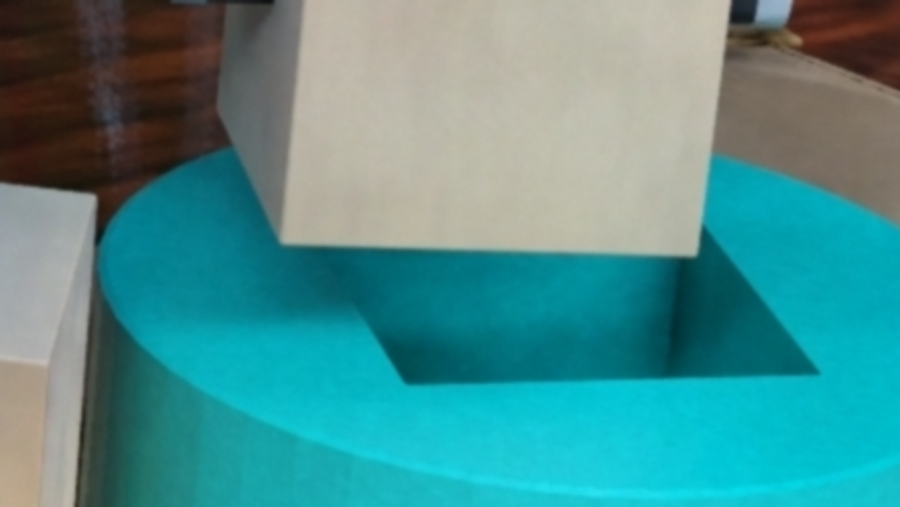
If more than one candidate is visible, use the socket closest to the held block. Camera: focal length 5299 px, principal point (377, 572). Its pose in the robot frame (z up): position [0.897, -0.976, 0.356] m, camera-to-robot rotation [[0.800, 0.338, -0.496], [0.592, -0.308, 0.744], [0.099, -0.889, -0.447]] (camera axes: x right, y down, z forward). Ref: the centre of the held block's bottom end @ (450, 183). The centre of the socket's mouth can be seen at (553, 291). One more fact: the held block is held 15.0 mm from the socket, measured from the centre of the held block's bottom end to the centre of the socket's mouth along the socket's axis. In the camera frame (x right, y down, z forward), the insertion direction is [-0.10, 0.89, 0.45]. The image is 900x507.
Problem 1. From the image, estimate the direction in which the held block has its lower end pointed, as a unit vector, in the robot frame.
[0.04, -0.05, -1.00]

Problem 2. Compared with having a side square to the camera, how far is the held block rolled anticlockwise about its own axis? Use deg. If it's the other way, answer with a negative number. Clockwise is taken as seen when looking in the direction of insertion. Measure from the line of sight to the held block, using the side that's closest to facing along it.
13

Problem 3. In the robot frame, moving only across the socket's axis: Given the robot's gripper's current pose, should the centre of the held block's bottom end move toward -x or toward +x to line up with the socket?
+x

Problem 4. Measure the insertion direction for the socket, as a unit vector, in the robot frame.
[0.00, 0.00, -1.00]

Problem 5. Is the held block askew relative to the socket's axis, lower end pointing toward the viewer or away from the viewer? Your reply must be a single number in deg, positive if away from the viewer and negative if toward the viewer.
-4

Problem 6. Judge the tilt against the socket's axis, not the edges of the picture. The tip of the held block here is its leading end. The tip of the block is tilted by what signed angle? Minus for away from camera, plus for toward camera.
+4°

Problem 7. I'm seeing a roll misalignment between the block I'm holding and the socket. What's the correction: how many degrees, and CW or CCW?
5° CCW

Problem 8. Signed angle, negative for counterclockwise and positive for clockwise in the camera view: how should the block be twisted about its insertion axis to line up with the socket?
-5°

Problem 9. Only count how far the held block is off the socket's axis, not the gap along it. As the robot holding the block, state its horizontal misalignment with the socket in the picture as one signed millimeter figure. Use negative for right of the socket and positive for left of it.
+16.8 mm

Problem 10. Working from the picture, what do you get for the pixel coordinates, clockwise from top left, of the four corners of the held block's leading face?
(215, 111), (608, 124), (697, 259), (278, 246)

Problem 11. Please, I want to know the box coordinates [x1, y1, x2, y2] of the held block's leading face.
[215, 111, 697, 259]

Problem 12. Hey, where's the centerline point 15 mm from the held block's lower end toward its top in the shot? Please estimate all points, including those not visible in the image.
(460, 85)

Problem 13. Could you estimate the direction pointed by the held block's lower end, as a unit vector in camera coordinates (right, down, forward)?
[-0.10, 0.92, 0.39]

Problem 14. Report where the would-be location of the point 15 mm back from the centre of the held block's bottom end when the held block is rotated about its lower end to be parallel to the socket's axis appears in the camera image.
(461, 87)

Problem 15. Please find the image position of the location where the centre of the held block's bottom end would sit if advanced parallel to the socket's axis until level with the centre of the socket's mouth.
(439, 277)
